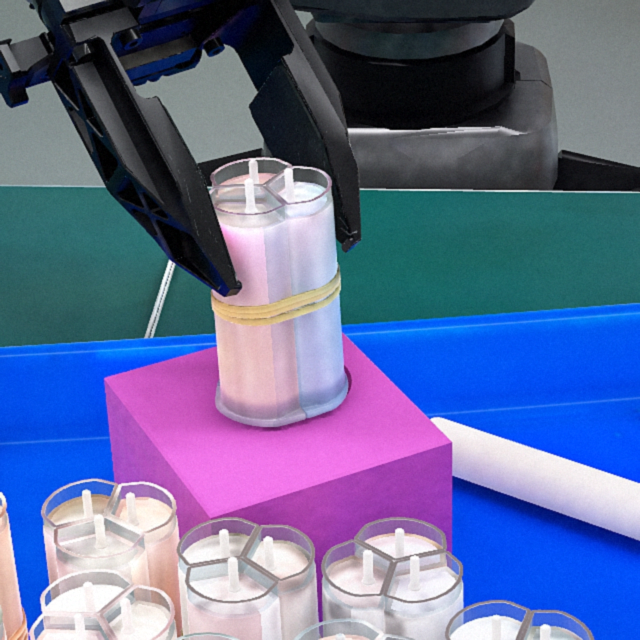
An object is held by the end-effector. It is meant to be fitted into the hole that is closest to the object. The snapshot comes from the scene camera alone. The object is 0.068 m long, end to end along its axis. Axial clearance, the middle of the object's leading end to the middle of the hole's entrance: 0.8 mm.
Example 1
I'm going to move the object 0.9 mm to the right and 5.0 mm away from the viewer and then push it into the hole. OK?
Yes. It's already straight, so go ahead.
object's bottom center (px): (279, 390)
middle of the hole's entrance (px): (282, 382)
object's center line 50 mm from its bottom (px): (267, 231)
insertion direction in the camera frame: [0.03, 0.86, 0.51]
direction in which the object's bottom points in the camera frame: [0.05, 0.86, 0.50]
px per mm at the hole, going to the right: 3.5
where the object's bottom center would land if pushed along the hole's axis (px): (279, 392)
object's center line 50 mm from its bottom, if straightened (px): (271, 232)
